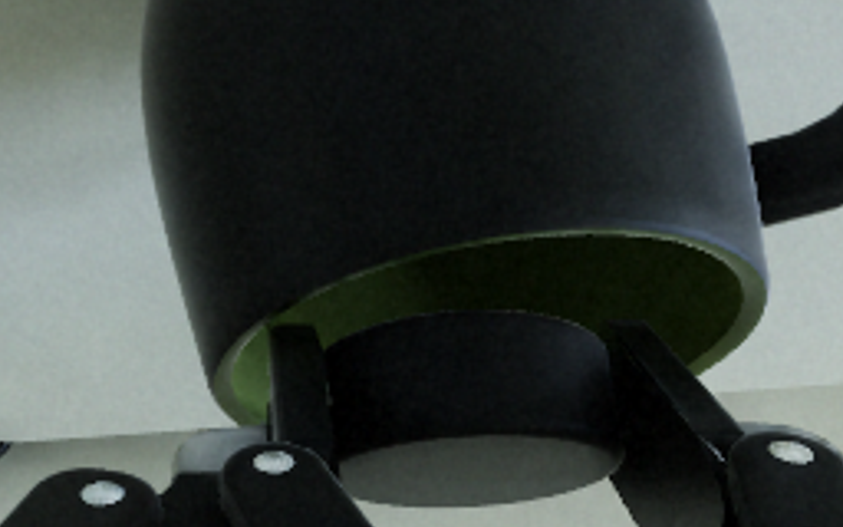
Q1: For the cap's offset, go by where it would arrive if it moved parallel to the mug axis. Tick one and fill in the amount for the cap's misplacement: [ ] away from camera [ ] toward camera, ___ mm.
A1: Toward camera, 17.9 mm
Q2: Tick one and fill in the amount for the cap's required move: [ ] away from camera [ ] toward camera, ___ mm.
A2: Away from camera, 17.9 mm
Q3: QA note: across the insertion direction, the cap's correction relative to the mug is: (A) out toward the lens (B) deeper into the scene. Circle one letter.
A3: B
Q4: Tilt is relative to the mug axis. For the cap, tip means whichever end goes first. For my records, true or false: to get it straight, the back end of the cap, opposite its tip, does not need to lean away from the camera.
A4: True
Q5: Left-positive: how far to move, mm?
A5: -3.8 mm
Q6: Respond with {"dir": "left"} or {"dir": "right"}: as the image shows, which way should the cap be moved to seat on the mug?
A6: {"dir": "right"}
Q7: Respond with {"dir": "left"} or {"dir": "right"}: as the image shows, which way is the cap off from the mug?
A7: {"dir": "left"}
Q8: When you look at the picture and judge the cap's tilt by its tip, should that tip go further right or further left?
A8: The tip should go further left.
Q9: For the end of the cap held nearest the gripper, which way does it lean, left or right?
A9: left
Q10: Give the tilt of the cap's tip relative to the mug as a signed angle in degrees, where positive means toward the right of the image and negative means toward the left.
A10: +6°
